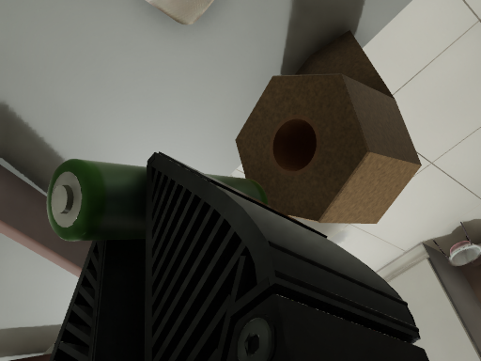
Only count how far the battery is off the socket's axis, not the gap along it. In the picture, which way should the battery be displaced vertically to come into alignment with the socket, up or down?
Up
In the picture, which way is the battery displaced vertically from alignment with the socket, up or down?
Down
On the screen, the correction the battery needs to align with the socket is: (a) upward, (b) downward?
(a) upward
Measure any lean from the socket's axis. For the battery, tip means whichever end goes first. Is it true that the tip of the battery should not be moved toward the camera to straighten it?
No
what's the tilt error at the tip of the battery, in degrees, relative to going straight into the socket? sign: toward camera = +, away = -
-2°
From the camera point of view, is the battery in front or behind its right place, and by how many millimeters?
In front, 4.8 mm
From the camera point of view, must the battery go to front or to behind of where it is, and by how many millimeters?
To behind, 4.8 mm
